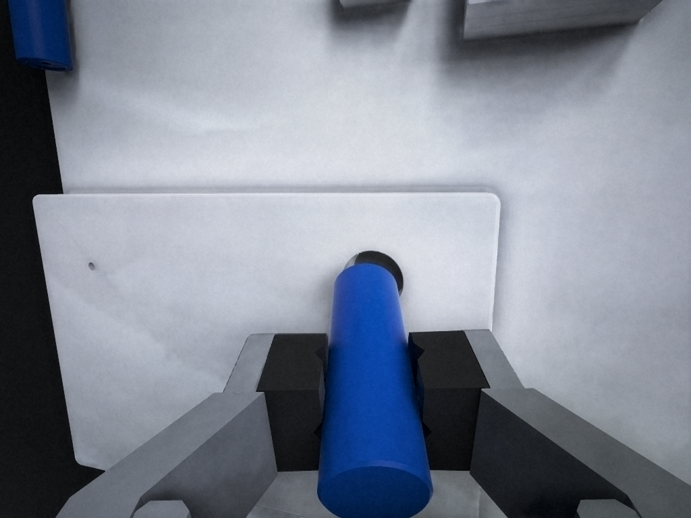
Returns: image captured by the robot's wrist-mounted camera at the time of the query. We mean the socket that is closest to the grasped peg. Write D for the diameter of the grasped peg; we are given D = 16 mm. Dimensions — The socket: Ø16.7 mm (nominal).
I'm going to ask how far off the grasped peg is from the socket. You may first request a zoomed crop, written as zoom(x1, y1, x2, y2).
zoom(190, 188, 520, 518)
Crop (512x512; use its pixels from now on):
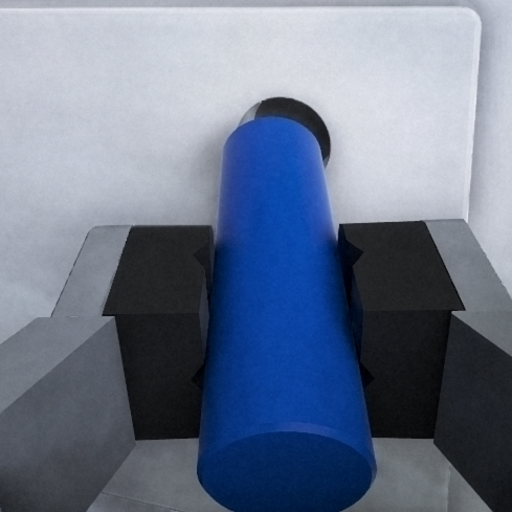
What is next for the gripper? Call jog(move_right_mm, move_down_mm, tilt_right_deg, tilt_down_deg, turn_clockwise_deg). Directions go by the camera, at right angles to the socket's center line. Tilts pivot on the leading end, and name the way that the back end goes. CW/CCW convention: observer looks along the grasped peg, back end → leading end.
jog(0.1, 0.0, -13, -20, 0)
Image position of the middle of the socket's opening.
(281, 145)
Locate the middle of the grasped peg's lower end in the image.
(271, 157)
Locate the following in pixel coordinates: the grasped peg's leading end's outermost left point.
(222, 160)
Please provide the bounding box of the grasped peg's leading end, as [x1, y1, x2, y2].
[221, 115, 320, 195]
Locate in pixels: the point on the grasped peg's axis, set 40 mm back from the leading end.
(282, 385)
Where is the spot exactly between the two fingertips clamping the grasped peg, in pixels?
(275, 259)
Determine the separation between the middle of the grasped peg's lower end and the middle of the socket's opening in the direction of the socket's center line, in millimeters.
8 mm
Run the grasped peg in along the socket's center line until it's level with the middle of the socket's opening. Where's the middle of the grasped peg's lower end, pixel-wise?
(280, 145)
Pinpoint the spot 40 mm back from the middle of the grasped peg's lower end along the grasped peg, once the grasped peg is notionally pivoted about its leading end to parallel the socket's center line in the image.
(183, 267)
